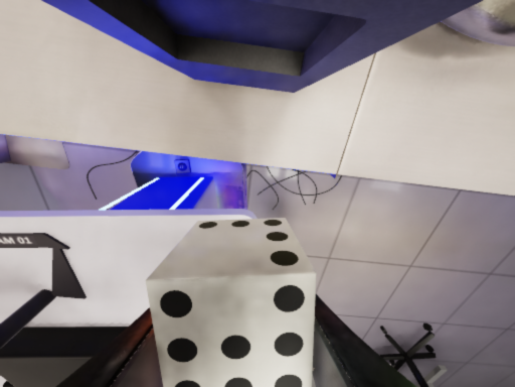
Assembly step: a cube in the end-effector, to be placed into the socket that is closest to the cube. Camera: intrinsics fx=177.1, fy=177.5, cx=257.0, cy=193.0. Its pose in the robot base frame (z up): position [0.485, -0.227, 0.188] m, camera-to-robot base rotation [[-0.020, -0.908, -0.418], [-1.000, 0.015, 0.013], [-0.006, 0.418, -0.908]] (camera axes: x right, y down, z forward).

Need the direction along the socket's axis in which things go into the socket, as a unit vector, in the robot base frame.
[0.99, -0.13, 0.00]
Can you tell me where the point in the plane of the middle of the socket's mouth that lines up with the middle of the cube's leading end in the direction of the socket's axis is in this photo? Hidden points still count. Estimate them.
(254, 42)
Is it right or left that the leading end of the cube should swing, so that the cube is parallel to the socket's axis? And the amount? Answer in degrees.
Right, 7 degrees
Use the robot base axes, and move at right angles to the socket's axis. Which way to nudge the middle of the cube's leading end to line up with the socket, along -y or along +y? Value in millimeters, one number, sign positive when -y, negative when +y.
-8.1
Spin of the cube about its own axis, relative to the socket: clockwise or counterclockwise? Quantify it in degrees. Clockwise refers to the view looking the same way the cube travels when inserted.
Clockwise, 1 degree
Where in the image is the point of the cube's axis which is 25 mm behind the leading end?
(240, 282)
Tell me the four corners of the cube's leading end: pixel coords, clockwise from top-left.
(196, 219), (285, 216), (317, 271), (143, 279)
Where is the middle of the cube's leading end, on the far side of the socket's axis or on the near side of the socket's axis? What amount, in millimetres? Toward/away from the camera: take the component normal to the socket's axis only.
Near side, 9.5 mm
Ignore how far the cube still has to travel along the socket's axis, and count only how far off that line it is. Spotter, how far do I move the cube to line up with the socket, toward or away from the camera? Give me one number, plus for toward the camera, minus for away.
-9.5 mm
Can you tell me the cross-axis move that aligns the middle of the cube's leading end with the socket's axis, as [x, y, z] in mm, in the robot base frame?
[1.1, 8.1, -8.7]
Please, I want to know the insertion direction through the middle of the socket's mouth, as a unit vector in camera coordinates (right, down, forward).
[0.11, -0.90, -0.42]
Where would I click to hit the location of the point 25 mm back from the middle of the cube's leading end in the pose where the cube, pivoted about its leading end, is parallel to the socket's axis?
(235, 274)
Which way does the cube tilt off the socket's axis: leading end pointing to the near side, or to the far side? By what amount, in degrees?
Far side, 14 degrees
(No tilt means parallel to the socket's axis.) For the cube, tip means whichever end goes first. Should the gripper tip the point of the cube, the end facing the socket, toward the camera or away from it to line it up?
Toward the camera
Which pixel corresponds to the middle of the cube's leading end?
(238, 237)
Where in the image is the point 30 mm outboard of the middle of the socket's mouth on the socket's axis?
(228, 135)
